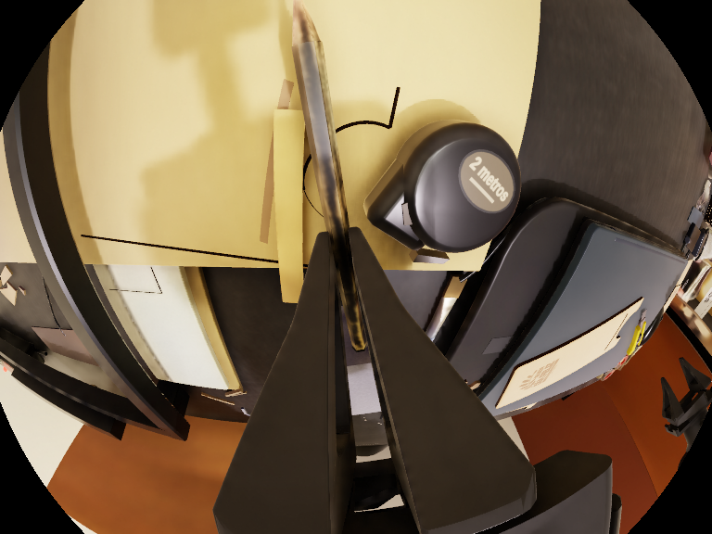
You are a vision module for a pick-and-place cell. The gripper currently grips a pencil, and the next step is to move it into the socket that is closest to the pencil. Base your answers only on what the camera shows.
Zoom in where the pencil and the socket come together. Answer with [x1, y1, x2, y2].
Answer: [310, 300, 410, 400]
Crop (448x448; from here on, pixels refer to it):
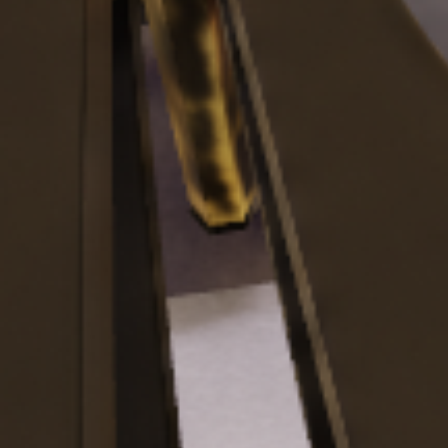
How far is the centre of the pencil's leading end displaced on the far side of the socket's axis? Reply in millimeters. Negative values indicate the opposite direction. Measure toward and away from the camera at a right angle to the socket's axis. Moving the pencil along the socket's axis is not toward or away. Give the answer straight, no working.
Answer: -2
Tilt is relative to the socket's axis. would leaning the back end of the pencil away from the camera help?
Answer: yes
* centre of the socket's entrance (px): [224, 206]
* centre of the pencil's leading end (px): [222, 198]
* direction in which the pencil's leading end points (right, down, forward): [0.11, 0.74, 0.67]
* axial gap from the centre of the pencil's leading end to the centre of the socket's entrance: 4 mm
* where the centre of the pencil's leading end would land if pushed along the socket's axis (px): [226, 218]
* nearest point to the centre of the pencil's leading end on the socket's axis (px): [220, 187]
